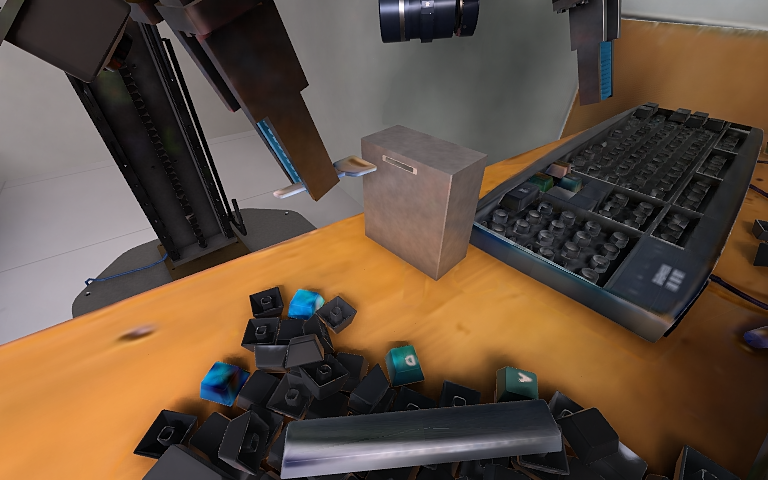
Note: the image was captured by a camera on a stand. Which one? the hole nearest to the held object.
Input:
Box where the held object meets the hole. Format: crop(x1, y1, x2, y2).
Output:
crop(260, 80, 450, 270)
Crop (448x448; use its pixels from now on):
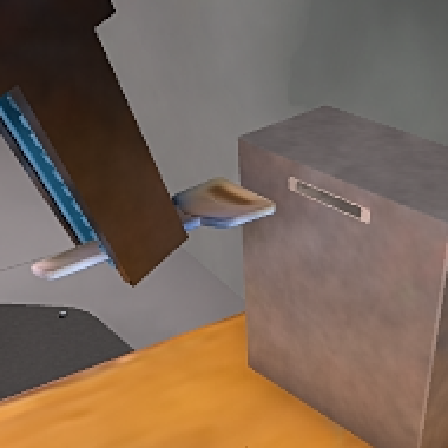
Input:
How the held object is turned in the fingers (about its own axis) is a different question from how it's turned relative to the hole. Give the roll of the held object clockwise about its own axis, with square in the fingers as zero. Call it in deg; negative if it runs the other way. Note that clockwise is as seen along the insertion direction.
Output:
0
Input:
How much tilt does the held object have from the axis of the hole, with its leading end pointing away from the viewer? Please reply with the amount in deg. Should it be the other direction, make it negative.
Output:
2
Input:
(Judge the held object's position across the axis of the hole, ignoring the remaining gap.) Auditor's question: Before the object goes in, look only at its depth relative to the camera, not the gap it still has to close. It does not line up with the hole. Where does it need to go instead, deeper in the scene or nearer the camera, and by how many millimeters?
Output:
Nearer the camera, 5.6 mm
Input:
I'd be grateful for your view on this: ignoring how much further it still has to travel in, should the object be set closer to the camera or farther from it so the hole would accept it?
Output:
closer
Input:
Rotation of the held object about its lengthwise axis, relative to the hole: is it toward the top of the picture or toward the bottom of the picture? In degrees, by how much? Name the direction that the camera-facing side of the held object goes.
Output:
0 degrees
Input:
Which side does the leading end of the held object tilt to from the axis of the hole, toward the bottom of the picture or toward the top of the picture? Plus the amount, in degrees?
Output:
down, 1 degree
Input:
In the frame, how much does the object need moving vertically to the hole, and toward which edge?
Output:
9.6 mm, toward the bottom edge
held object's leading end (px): (248, 192)
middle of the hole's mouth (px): (327, 199)
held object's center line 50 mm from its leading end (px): (77, 257)
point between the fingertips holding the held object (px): (132, 242)
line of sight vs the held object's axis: 51 degrees
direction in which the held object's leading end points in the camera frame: [0.69, -0.42, 0.59]
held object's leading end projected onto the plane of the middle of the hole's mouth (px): (300, 170)
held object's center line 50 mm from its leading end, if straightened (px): (77, 264)
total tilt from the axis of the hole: 2 degrees
